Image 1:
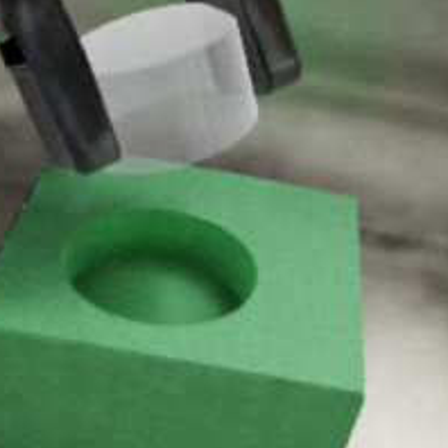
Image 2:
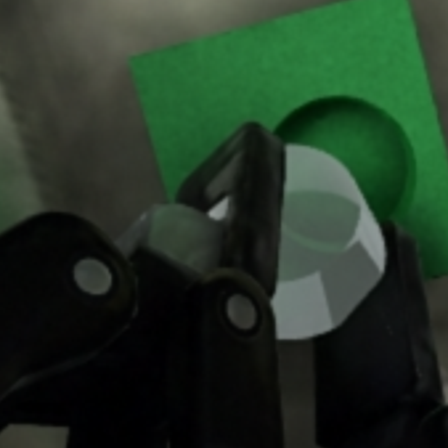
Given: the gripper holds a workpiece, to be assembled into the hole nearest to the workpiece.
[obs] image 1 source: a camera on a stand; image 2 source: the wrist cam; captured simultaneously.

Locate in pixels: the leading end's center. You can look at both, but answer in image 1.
[172, 129]
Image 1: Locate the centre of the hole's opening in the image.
[160, 261]
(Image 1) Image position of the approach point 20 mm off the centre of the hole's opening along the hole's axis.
[174, 159]
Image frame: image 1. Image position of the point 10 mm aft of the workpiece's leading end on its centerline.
[157, 77]
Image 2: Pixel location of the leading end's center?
[283, 216]
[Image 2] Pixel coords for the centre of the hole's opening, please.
[339, 174]
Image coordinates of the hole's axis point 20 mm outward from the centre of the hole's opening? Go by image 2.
[349, 186]
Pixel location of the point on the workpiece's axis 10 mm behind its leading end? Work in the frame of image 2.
[292, 245]
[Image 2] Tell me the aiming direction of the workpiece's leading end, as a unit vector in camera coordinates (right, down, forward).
[-0.21, -0.41, 0.89]
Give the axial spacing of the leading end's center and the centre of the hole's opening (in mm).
18.6
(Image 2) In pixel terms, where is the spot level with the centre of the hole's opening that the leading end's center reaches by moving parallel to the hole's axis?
[281, 201]
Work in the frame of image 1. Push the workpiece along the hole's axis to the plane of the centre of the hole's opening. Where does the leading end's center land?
[159, 218]
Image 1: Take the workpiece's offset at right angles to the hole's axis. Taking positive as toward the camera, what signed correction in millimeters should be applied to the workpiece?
+13.4 mm
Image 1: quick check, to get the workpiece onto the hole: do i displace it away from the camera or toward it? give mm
toward the camera, 13.4 mm
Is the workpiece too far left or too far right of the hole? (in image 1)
left
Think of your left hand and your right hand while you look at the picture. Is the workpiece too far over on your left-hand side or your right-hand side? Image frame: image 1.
It's too far over on the left-hand side.
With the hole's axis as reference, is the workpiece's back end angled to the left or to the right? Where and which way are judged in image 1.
left
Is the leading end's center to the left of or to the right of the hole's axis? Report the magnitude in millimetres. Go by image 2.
12.2 mm left
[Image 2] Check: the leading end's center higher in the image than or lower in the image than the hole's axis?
lower
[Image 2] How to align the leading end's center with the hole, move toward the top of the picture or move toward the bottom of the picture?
up
